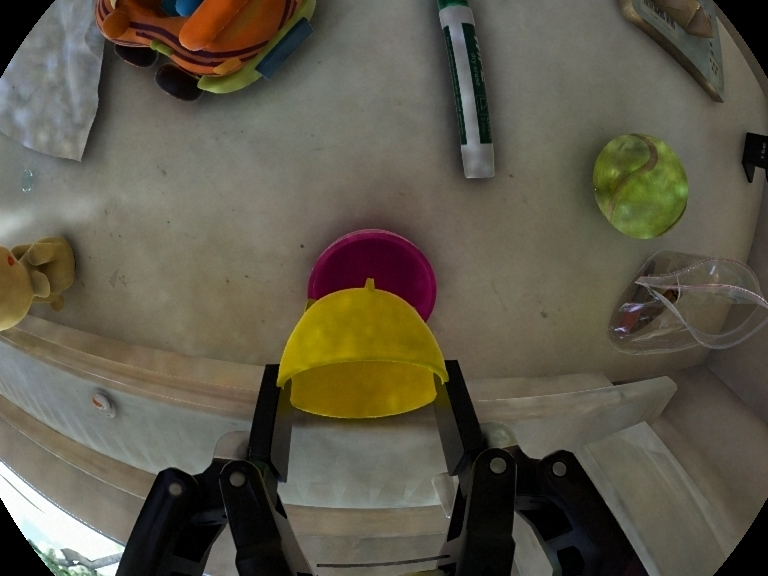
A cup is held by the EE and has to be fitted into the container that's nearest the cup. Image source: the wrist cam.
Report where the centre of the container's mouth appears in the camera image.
(372, 297)

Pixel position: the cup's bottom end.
(359, 314)

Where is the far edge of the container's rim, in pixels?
(377, 347)

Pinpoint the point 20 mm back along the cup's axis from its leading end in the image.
(361, 358)

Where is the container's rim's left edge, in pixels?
(312, 303)

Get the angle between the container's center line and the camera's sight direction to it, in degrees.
26 deg

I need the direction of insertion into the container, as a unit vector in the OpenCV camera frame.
[-0.10, -0.41, 0.91]

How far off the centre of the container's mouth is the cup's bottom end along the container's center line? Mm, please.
15 mm

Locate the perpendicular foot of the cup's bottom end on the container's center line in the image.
(375, 313)

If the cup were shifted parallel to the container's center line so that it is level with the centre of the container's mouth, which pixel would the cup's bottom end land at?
(359, 298)

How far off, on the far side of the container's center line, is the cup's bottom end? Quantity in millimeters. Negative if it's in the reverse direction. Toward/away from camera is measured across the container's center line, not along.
0

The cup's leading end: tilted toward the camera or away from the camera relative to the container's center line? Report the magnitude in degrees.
toward, 25 deg

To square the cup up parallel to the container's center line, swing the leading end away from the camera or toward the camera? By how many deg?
away, 25 deg
